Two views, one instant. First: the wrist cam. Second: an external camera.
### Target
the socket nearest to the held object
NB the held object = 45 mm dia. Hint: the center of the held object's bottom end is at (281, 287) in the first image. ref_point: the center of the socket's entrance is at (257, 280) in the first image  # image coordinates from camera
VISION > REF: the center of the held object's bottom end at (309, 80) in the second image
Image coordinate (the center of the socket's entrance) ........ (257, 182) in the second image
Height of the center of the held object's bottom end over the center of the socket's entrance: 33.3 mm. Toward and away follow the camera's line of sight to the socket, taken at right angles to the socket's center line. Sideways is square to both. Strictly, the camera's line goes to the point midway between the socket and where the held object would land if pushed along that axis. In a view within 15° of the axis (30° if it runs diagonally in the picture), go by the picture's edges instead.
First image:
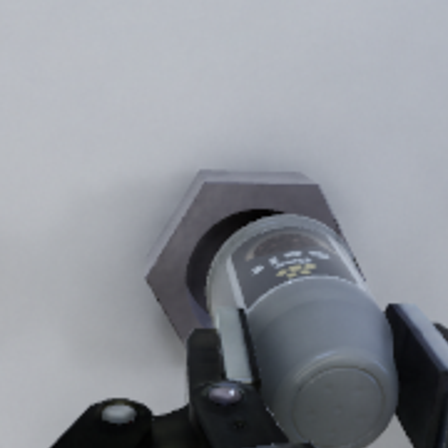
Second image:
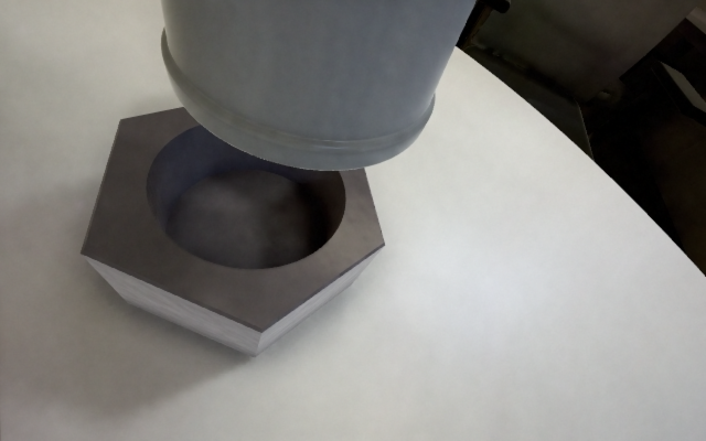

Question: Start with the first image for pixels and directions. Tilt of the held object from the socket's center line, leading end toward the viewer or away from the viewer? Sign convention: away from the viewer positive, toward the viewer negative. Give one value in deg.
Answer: -4
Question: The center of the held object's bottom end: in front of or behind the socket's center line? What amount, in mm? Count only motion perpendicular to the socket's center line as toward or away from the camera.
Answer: In front, 5.5 mm
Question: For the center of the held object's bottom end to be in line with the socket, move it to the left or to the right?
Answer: Left
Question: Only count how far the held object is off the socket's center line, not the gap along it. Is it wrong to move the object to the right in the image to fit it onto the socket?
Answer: Yes
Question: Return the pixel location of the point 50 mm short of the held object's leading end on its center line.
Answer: (316, 363)
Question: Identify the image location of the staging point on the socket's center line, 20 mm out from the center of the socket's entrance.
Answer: (266, 298)
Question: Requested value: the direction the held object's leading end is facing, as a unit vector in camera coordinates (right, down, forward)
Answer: [0.04, -0.23, 0.97]
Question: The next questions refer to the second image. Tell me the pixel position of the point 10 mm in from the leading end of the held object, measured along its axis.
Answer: (317, 22)
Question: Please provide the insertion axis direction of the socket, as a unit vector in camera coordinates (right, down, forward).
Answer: [-0.31, 0.53, 0.79]
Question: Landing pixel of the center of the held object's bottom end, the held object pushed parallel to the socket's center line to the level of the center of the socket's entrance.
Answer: (286, 190)
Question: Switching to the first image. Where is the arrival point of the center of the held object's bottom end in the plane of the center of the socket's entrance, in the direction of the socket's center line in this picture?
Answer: (265, 259)
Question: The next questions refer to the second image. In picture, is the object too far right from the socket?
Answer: Yes
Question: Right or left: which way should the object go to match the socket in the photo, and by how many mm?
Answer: Left, 7.8 mm
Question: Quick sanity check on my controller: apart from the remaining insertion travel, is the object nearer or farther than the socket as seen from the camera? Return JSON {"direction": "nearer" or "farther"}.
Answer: {"direction": "nearer"}
